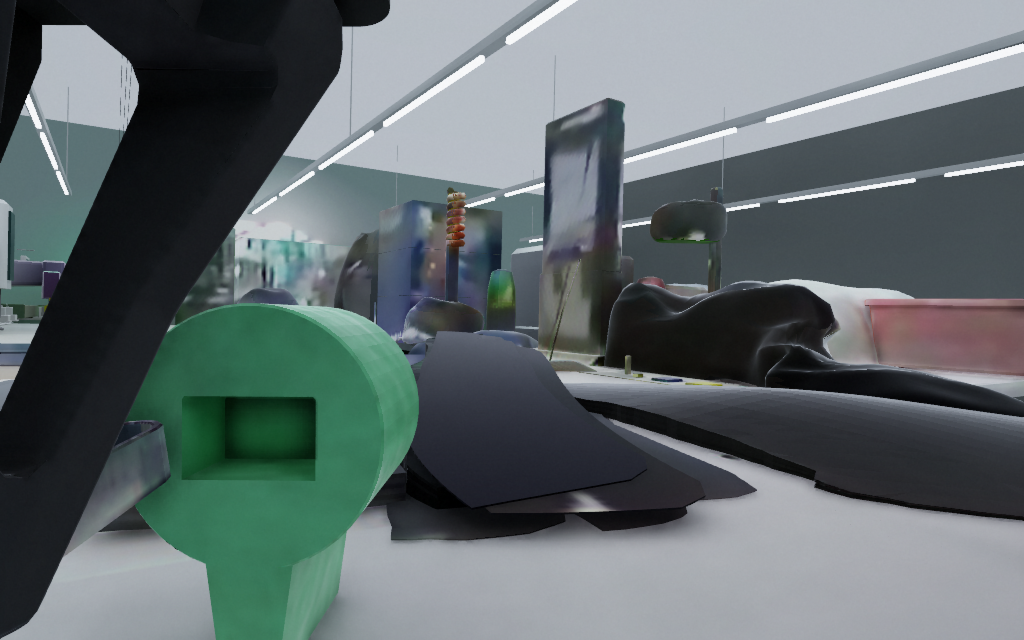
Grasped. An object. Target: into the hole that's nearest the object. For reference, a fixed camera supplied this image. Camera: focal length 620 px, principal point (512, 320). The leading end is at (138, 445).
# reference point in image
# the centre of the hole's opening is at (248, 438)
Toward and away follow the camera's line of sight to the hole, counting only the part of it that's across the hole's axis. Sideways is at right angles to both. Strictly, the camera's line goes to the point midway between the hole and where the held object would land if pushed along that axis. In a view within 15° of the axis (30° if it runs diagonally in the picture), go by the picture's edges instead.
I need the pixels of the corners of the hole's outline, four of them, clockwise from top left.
(181, 396), (315, 397), (315, 480), (181, 479)
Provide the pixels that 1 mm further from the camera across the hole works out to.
6.0
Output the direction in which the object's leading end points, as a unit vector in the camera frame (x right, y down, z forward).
[-0.01, -0.08, 1.00]
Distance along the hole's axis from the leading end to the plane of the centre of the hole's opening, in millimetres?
8 mm
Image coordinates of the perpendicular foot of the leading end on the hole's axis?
(227, 448)
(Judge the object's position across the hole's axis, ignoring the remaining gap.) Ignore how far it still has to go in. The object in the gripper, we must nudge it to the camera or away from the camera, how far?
To the camera, 13 mm.
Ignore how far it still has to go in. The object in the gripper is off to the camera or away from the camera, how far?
Away from the camera, 13 mm.
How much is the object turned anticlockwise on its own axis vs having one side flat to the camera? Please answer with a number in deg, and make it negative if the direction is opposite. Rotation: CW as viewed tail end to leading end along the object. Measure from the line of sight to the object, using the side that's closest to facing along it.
-19
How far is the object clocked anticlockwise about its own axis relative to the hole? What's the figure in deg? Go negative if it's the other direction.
6
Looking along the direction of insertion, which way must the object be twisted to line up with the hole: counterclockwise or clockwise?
clockwise
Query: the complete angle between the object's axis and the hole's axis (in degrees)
4°
